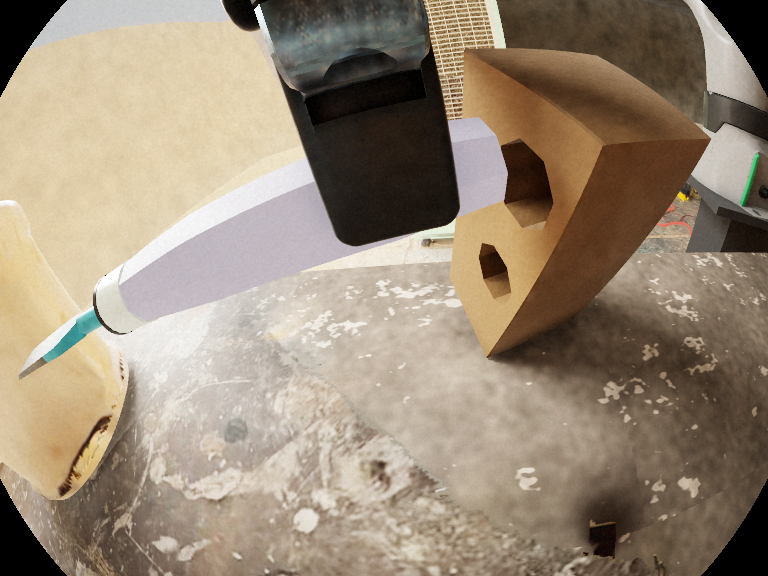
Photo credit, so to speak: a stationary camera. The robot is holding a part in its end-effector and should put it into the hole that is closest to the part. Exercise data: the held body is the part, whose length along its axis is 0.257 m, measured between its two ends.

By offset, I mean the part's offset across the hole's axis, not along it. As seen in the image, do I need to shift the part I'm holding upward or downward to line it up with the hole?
downward
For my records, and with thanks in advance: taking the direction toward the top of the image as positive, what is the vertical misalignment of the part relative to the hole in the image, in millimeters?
+8 mm
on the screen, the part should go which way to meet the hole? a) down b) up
a
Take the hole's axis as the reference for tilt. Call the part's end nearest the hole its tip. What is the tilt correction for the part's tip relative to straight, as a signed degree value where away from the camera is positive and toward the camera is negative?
+6°
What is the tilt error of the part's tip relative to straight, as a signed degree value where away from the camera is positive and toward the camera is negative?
-6°
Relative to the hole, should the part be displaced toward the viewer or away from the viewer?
Away from the viewer
